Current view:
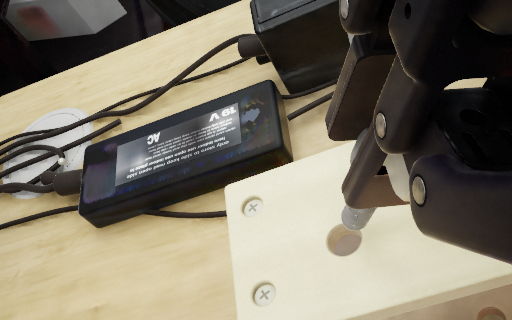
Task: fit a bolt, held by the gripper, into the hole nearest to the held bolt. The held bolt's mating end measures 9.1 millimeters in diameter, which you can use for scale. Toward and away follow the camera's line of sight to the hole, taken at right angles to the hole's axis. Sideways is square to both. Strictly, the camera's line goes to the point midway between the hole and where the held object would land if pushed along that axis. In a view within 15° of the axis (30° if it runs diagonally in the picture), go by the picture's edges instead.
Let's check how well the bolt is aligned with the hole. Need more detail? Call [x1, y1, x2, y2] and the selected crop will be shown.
[300, 180, 400, 280]
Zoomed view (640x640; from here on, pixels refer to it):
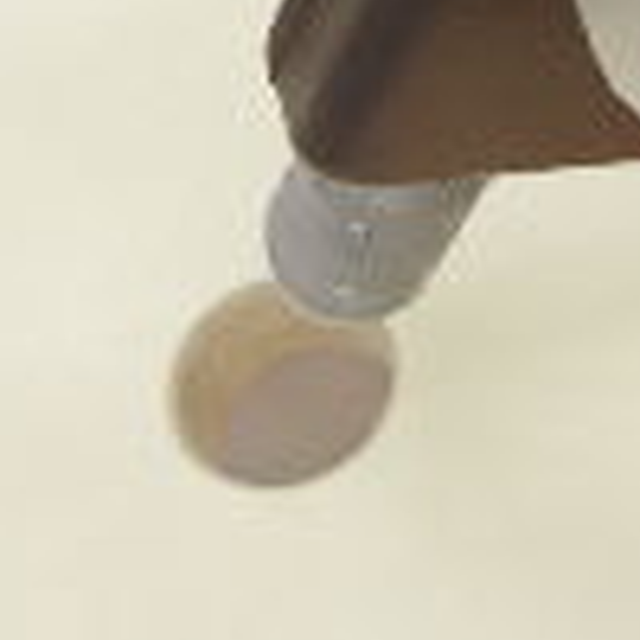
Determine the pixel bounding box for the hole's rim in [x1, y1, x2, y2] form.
[173, 282, 389, 482]
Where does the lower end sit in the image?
[329, 275]
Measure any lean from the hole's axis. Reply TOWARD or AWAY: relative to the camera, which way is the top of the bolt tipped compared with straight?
TOWARD
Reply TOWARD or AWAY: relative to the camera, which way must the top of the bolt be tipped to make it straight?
AWAY
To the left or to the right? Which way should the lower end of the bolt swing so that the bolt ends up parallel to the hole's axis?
right
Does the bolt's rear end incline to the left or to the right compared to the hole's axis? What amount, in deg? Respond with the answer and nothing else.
22.3° right
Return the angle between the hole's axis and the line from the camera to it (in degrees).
31.0
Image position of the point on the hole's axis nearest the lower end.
[232, 305]
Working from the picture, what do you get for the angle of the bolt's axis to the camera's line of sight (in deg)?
26.6
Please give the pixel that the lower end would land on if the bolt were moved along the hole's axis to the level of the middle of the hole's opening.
[374, 352]
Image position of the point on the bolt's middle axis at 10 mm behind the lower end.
[372, 198]
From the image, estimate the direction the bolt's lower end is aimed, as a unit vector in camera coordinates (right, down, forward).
[-0.08, 0.48, 0.87]
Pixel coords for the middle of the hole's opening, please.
[279, 380]
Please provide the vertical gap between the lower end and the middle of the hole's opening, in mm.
9.0
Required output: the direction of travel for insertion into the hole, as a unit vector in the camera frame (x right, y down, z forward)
[0.39, 0.54, 0.75]
